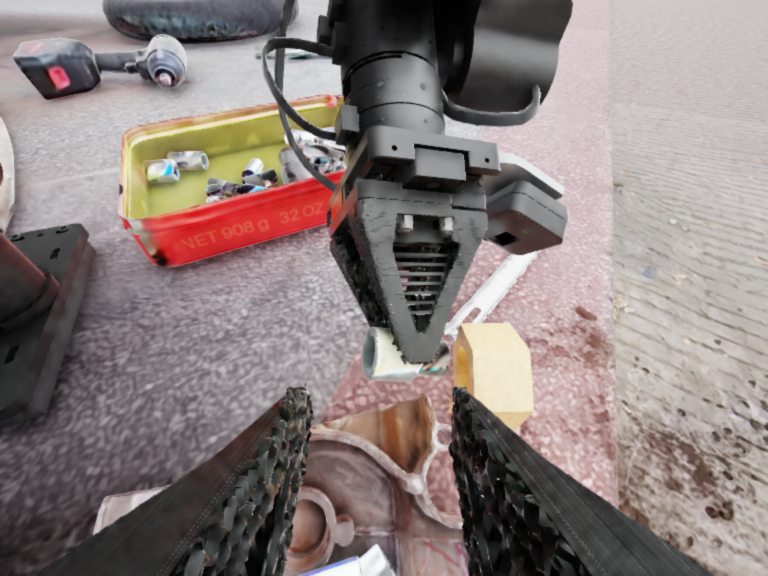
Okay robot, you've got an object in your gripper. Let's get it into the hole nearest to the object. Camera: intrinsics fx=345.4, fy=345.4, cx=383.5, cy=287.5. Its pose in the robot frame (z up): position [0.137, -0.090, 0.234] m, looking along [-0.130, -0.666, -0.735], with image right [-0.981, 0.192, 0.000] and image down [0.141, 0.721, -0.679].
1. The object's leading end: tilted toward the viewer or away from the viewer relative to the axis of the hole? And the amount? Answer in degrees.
20° away
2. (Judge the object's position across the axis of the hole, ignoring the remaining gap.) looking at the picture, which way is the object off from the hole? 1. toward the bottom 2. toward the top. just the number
2
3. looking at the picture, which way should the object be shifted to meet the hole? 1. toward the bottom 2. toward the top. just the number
1
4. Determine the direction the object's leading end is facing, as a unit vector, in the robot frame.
[-0.94, 0.07, -0.33]
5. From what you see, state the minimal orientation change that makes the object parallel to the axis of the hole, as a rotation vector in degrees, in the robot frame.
[4, 19, -6]
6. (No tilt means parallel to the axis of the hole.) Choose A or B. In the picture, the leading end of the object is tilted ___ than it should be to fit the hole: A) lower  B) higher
A
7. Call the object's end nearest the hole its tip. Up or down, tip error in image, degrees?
Down 4°
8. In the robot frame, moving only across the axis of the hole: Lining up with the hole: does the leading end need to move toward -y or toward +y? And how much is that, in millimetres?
7.3 mm +y
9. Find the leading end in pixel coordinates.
(442, 358)
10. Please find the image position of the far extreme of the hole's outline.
(456, 374)
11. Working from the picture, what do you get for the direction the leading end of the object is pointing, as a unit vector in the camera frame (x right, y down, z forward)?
[0.94, 0.14, 0.31]
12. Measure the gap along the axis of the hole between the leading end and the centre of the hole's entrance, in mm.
11.0
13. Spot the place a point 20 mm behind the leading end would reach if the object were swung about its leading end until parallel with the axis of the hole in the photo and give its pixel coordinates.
(406, 359)
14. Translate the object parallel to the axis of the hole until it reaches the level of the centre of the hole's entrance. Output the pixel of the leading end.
(461, 358)
